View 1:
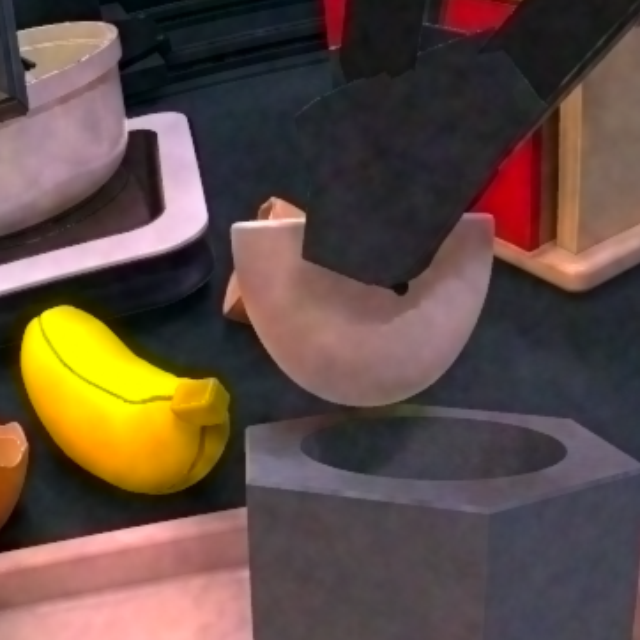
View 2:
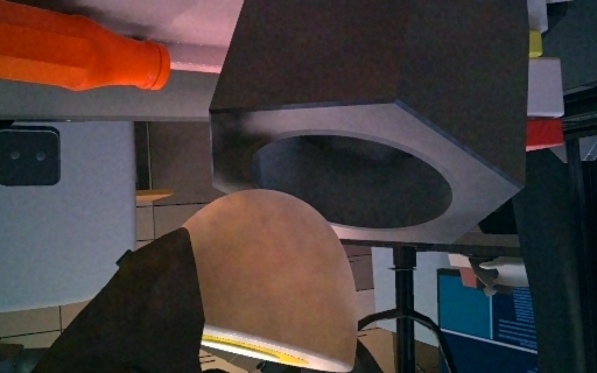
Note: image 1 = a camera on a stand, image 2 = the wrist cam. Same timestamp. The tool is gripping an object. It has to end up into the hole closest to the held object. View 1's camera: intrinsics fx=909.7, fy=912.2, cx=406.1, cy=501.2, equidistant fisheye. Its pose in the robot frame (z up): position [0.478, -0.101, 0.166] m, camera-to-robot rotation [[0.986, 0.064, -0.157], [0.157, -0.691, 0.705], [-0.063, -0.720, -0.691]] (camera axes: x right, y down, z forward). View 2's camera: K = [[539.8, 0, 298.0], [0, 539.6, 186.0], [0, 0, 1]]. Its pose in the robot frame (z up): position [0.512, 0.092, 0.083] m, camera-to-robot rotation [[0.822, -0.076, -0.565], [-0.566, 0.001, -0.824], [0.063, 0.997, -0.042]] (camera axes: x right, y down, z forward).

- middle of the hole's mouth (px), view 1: (433, 443)
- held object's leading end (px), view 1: (368, 403)
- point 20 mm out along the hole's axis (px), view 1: (436, 308)
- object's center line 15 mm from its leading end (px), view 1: (365, 307)
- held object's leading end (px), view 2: (278, 197)
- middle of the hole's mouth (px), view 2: (348, 188)
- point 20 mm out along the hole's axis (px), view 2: (329, 287)
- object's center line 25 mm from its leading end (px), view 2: (247, 325)
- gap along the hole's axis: 4.3 mm
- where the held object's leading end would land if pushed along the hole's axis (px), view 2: (283, 177)
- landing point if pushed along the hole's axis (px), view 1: (368, 430)
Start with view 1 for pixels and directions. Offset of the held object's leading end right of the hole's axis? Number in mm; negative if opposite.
-9.9
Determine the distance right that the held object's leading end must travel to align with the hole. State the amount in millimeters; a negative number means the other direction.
9.9
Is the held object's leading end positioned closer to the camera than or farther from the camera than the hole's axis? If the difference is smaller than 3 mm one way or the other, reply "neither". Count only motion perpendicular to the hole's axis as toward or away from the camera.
farther
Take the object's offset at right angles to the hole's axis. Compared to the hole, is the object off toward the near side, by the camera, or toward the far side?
Toward the far side, 8.4 mm.
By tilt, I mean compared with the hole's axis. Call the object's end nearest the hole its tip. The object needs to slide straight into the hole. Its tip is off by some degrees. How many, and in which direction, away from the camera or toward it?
1.6 degrees, away from the camera.
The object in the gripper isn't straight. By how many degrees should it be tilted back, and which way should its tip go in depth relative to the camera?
1.6°, tip toward the camera
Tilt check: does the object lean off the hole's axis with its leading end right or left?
right
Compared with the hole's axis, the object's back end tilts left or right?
left
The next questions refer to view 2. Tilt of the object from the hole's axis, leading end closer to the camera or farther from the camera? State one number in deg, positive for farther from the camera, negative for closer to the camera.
-2.8
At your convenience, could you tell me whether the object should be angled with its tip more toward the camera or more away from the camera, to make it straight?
Away
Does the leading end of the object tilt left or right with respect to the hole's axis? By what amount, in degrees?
right, 0.4°
